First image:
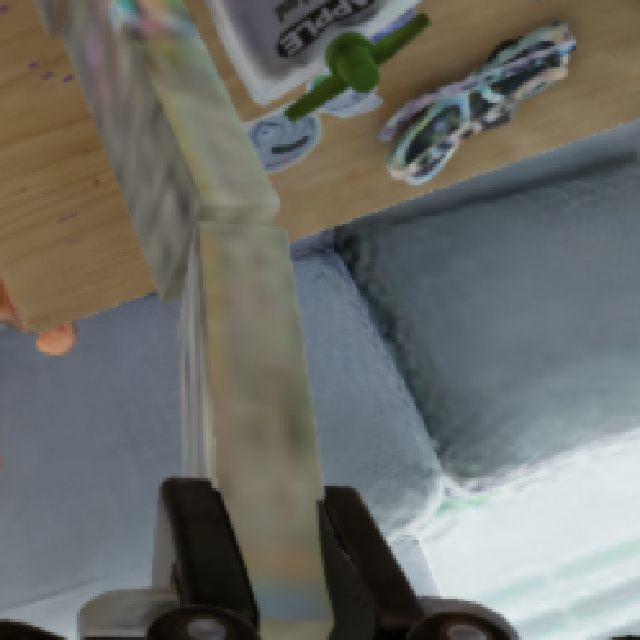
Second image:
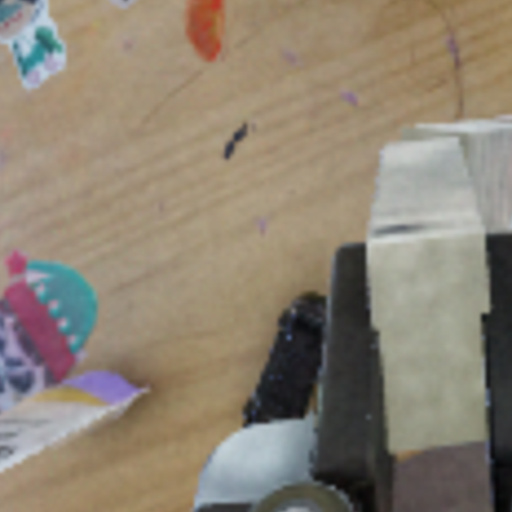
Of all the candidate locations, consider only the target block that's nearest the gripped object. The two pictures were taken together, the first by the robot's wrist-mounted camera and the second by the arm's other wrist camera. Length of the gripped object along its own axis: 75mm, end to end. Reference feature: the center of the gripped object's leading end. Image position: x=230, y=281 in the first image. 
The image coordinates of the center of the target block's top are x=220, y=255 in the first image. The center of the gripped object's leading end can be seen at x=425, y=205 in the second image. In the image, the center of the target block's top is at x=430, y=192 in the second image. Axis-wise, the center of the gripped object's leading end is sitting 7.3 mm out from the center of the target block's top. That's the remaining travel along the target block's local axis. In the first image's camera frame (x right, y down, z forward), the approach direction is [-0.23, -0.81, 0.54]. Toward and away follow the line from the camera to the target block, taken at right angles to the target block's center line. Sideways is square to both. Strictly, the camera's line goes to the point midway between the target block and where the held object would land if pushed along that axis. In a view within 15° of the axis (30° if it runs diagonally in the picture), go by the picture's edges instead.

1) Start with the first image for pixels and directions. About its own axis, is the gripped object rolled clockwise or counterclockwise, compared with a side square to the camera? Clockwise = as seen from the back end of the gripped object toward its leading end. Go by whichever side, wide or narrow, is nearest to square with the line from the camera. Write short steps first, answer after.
Across its leading end, its midline runs from x=185, y=278 to x=274, y=284
Square to the camera, that would run from x=185, y=285 to x=275, y=277
So it's rolled about 12° clockwise
So: Clockwise

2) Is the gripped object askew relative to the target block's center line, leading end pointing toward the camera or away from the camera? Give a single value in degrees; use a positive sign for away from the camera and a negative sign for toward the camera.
+15

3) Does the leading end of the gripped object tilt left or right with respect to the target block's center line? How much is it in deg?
Right, 11°

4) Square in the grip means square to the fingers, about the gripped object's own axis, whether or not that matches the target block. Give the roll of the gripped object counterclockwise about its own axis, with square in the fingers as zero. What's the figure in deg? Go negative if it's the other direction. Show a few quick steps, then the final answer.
Across its leading end, its midline runs from x=185, y=278 to x=274, y=284
Square in the fingers, that would run from x=185, y=277 to x=274, y=285
So it's rolled about 2° counterclockwise
So: +2

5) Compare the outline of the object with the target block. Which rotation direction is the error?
Counterclockwise

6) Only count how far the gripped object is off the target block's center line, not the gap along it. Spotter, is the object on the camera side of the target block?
Yes
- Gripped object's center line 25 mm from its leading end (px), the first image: x=239, y=389
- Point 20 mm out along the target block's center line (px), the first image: x=258, y=346
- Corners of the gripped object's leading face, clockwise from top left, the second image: x=381, y=144, x=458, y=136, x=469, y=267, x=391, y=276
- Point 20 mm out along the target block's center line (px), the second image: x=400, y=202
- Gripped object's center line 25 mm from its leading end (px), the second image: x=428, y=240
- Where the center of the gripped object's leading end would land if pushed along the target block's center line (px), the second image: x=435, y=202
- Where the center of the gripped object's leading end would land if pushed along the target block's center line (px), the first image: x=216, y=249
